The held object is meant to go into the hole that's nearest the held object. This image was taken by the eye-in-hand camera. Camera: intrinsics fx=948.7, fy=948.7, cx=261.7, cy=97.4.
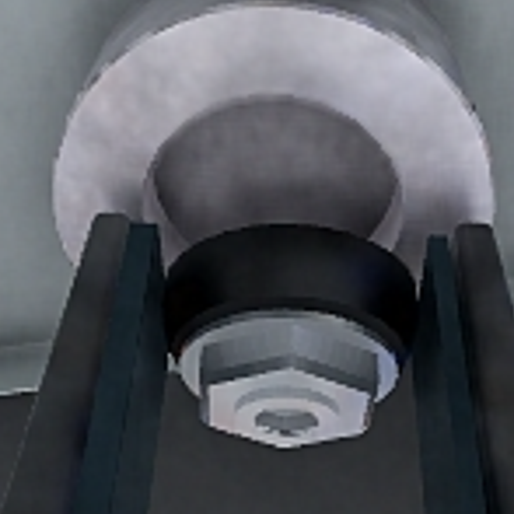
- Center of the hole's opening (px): [271, 212]
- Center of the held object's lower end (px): [289, 298]
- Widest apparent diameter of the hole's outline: 260 px
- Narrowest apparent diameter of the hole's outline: 221 px
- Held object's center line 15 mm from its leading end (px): [286, 421]
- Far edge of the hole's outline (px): [267, 317]
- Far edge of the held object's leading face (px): [285, 359]
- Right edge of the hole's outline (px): [402, 218]
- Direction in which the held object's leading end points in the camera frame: [0.04, -0.73, 0.68]
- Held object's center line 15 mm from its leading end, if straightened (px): [287, 388]
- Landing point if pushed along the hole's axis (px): [290, 254]
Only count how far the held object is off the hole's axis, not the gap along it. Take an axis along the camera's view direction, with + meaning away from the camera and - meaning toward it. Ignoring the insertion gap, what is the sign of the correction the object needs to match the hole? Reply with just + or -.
-
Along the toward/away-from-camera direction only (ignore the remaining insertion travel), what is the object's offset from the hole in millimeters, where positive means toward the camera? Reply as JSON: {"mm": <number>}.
{"mm": -6.1}
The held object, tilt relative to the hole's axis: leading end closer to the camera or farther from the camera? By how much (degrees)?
Closer, 21 degrees
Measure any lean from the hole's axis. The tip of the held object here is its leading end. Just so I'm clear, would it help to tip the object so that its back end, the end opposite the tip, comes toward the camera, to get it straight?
Yes
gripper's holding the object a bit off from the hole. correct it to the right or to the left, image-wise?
to the left
